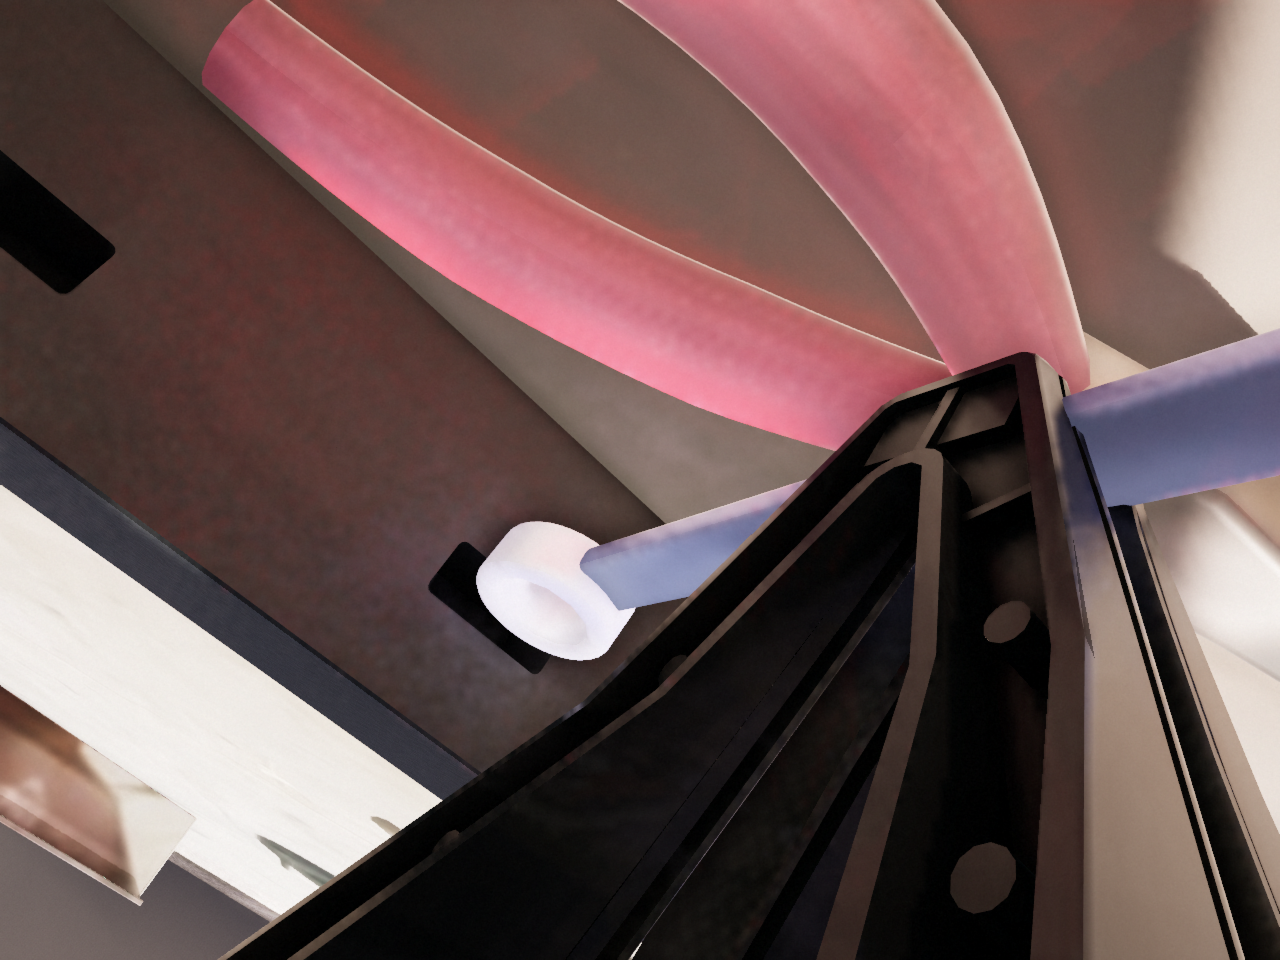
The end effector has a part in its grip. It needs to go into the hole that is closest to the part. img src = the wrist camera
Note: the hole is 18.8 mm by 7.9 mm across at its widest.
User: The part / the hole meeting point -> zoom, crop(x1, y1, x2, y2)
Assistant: crop(310, 280, 810, 780)
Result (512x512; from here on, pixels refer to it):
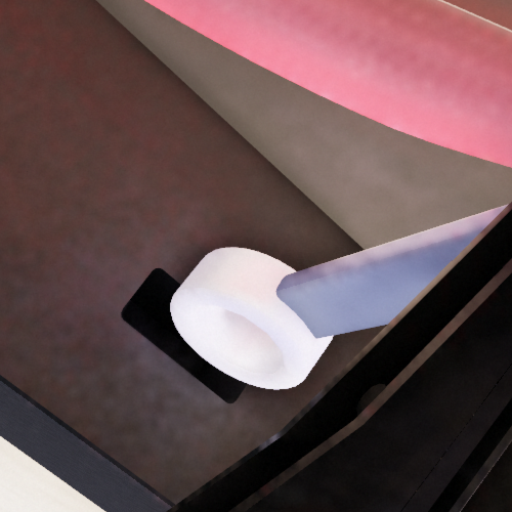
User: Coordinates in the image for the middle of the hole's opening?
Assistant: (194, 336)
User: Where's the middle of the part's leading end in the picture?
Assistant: (210, 332)
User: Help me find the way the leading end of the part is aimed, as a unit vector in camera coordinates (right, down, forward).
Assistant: [-0.62, 0.23, 0.75]
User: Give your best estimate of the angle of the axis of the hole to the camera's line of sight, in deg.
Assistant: 28 deg
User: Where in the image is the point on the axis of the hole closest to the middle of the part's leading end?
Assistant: (209, 334)
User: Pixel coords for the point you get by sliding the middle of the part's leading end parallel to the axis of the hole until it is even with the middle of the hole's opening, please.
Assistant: (195, 334)
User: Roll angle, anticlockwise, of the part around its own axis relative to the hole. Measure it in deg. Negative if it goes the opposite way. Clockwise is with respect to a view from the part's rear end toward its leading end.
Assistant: -2
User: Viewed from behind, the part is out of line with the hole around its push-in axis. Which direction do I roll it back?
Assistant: Counterclockwise
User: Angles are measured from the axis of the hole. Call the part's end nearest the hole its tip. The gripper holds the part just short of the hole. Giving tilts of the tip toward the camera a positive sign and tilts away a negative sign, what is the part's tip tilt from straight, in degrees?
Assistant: +4°
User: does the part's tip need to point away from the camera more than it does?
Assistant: yes
